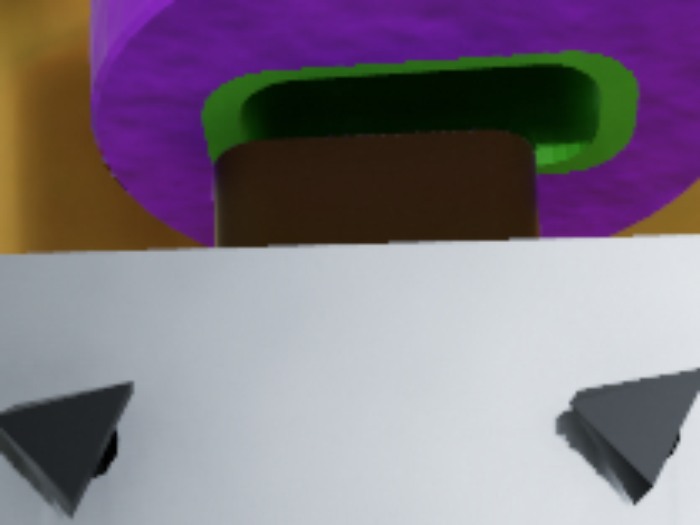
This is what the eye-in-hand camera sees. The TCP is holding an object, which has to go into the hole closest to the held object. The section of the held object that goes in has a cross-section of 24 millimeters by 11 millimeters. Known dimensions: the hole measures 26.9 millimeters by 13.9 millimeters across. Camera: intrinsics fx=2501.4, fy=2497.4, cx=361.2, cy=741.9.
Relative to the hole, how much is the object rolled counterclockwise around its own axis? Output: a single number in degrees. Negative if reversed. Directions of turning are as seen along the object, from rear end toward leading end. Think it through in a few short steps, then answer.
Across its leading end, its midline runs from (215, 180) to (535, 165)
Matched to the hole, that would run from (215, 180) to (535, 165)
So it's rolled about 0°
Answer: 0

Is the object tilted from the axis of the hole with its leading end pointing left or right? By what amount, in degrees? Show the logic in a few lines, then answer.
Leading end at (375, 172)
10 mm back along its center line: (378, 292)
If it were straight, that would be at (381, 292)
The difference has a component of 2.5 px left
At about 13.57 px/mm, that's 2.5 / 13.57 = 0.2 mm
Its rear end leans asin(0.2 / 10) = 1° that way, so its leading end points right
Answer: right, 1°

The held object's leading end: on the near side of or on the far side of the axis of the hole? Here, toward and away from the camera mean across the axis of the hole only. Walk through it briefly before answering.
Leading end at (375, 172), hole at (420, 124)
Gap along the axis ≈ 3.2 mm
Pushed straight in, it lands at (373, 135)
Its miss has a component of 8.2 px to the far side
Scale that way ≈ 7.18 px/mm
Offset = 8.2 / 7.18 = 1.1 mm
Answer: far side

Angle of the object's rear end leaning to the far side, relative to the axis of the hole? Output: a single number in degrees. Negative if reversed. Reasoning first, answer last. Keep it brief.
Leading end at (375, 172)
10 mm back along its center line: (378, 292)
If it were straight, that would be at (381, 292)
The difference has a component of 0.4 px to the far side
At about 6.48 px/mm, that's 0.4 / 6.48 = 0.1 mm
Its rear end leans asin(0.1 / 10) = 1° that way, so its leading end points to the near side
Answer: 1
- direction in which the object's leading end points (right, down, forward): [-0.02, -0.95, 0.30]
